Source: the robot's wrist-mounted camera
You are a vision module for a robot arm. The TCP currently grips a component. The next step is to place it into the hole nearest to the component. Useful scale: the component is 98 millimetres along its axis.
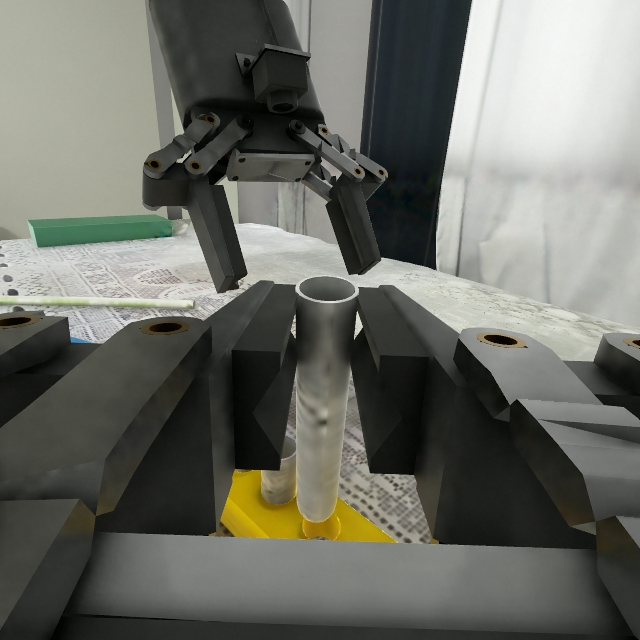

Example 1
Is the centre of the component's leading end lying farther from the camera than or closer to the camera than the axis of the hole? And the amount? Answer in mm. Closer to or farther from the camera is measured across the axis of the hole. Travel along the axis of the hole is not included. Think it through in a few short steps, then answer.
Bottom at [316, 508], hole at [321, 525]
Gap along the axis ≈ 17.8 mm
Pushed straight in, it lands at [314, 539]
Its miss has a component of 14.6 px closer to the camera
Scale that way ≈ 2.13 px/mm
Offset = 14.6 / 2.13 = 6.9 mm
Final answer: Closer, 6.9 mm
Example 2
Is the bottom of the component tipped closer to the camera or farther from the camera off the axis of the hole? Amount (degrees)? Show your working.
If it were straight, the component would be seen about 40° from end-on
It's seen about 32° from end-on
Its top leans 40 - 32 = 8° closer to the camera, so its bottom points farther from the camera
Final answer: Farther, 8°
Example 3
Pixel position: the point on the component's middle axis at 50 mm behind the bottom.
[320, 418]
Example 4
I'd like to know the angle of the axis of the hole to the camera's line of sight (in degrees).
38°
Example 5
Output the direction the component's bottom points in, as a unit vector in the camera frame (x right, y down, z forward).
[-0.04, 0.86, 0.51]
